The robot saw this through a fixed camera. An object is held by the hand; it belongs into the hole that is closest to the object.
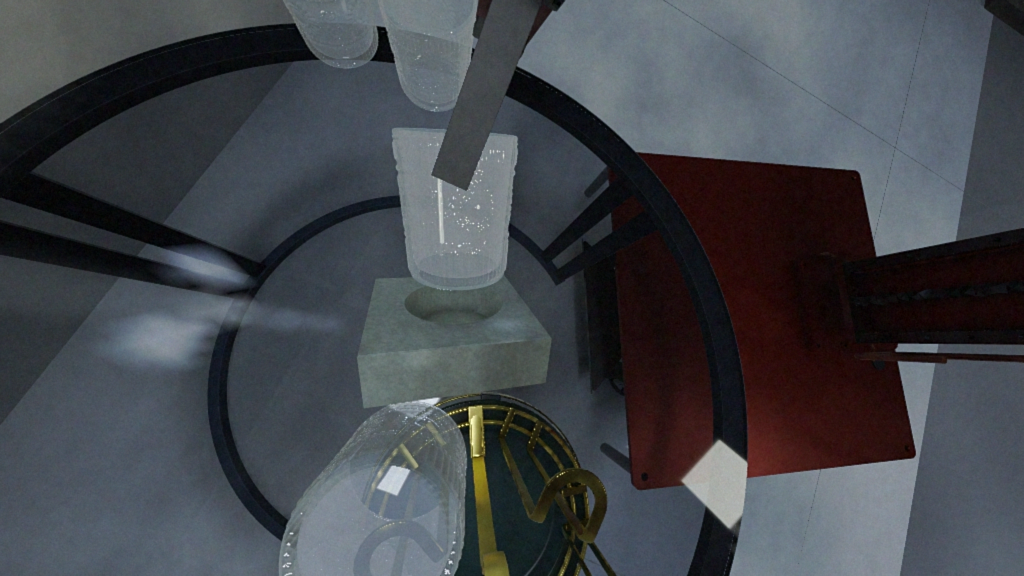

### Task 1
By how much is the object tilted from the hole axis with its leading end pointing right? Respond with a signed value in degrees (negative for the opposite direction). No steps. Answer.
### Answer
1

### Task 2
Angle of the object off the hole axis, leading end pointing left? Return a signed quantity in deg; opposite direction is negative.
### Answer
-1

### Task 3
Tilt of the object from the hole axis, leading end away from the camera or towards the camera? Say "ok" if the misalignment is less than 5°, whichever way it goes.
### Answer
ok

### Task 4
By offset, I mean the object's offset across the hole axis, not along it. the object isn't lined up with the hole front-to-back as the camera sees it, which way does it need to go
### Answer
forward, toward the camera

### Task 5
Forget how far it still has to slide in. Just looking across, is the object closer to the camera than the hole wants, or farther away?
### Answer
farther away

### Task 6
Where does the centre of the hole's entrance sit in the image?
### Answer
[455, 300]

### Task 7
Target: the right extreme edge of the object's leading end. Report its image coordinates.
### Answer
[503, 273]

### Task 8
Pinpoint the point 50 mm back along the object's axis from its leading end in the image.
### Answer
[457, 205]

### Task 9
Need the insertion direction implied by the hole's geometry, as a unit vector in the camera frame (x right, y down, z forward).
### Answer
[-0.07, 0.92, 0.38]

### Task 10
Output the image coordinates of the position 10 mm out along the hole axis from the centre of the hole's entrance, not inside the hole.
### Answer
[455, 288]

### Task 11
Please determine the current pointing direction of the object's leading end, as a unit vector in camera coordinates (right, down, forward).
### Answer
[-0.06, 0.92, 0.39]

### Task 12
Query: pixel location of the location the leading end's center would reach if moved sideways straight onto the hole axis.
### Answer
[455, 274]

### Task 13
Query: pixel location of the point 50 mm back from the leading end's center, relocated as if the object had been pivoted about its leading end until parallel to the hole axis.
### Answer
[458, 205]

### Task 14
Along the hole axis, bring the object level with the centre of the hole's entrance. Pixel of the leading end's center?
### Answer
[458, 298]
